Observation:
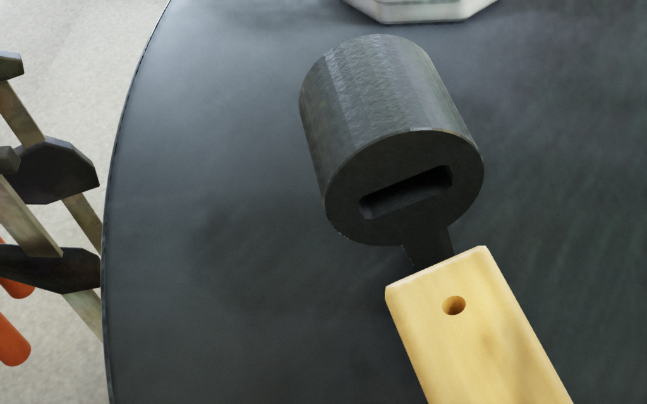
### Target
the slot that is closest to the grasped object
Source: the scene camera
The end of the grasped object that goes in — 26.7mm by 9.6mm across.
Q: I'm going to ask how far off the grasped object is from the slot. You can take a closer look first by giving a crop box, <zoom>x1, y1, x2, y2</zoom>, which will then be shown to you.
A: <zoom>180, 14, 570, 404</zoom>
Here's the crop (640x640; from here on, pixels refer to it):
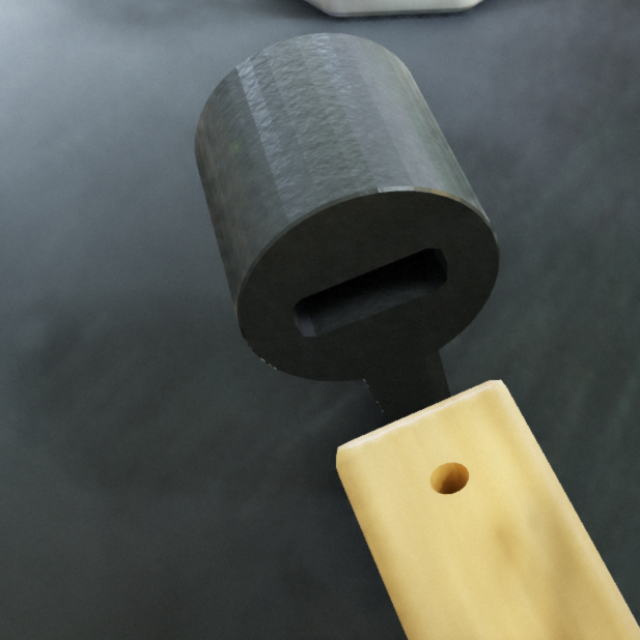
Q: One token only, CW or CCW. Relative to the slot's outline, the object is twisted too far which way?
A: CW
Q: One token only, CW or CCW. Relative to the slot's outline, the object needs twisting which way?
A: CCW
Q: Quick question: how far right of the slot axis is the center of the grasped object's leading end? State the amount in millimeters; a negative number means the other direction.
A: -0.5
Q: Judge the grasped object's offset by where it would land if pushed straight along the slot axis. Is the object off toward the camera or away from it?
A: toward
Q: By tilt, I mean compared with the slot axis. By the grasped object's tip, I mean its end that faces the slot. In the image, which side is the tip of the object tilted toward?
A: Left
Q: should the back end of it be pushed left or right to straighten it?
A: left
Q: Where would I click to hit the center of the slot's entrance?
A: [370, 294]
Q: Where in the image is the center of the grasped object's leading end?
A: [417, 423]
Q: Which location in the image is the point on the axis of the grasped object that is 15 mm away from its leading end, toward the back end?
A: [459, 507]
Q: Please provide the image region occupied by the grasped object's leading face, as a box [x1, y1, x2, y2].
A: [333, 375, 502, 468]
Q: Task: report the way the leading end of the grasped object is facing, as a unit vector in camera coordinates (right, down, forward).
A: [-0.26, -0.68, 0.69]
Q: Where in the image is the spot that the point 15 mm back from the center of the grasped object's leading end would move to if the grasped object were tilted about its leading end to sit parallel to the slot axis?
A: [451, 510]
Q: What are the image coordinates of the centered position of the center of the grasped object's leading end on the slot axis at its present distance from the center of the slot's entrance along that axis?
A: [432, 452]
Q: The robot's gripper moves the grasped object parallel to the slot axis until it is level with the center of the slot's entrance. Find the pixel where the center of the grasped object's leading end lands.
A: [355, 263]
